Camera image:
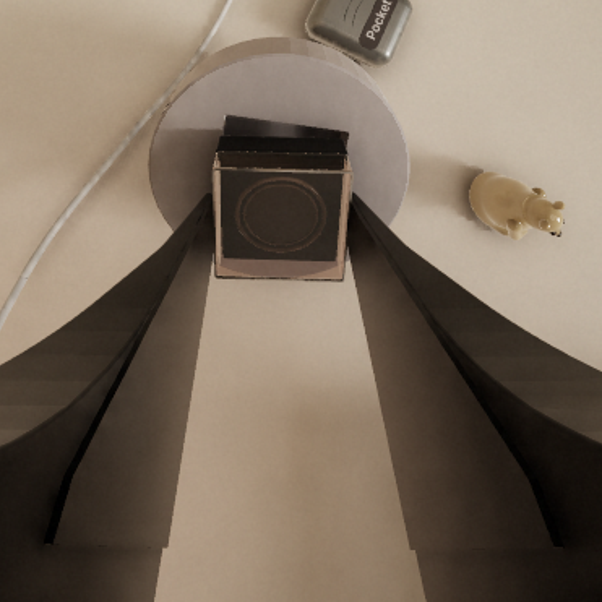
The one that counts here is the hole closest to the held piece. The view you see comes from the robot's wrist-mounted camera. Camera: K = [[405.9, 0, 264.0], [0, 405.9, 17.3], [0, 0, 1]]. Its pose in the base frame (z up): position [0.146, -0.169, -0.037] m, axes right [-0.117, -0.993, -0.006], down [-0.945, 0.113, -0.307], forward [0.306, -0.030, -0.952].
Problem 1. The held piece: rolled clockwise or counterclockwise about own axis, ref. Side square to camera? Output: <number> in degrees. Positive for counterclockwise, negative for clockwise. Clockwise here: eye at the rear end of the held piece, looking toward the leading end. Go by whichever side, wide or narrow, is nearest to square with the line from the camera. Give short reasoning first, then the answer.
Across its leading end, its midline runs from (220, 186) to (339, 189)
Square to the camera, that would run from (220, 188) to (339, 187)
So it's rolled about 3° clockwise
Answer: -3
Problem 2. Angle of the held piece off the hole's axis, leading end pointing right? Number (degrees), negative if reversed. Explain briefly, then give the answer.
Leading end at (279, 188)
10 mm back along its center line: (280, 209)
If it were straight, that would be at (280, 208)
The difference has a component of 0.0 px left
At about 3.09 px/mm, that's 0.0 / 3.09 = 0.0 mm
Its rear end leans asin(0.0 / 10) = 0° that way
Answer: 0
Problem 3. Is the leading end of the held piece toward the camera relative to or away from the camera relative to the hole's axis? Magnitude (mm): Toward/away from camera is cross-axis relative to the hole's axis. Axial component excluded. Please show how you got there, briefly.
Leading end at (279, 188), hole at (278, 176)
Gap along the axis ≈ 3.3 mm
Pushed straight in, it lands at (279, 181)
Its miss has a component of 5.2 px away from the camera
Scale that way ≈ 2.4 px/mm
Offset = 5.2 / 2.4 = 2.2 mm
Answer: 2.2 mm away
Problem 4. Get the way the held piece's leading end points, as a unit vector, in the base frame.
[0.55, -0.08, -0.83]
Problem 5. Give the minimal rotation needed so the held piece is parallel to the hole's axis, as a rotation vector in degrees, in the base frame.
[0, 0, 0]
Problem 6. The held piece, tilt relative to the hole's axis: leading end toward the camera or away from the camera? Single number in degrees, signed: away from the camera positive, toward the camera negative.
0
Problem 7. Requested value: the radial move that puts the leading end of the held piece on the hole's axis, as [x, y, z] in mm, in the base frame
[1.9, 0.4, 1.2]
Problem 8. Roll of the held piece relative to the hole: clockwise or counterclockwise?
Counterclockwise
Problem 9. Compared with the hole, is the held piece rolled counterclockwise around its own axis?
Yes
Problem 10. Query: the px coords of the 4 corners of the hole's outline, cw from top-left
(224, 114), (350, 132), (327, 233), (210, 217)
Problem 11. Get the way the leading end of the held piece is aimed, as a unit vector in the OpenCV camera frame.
[0.02, -0.28, 0.96]
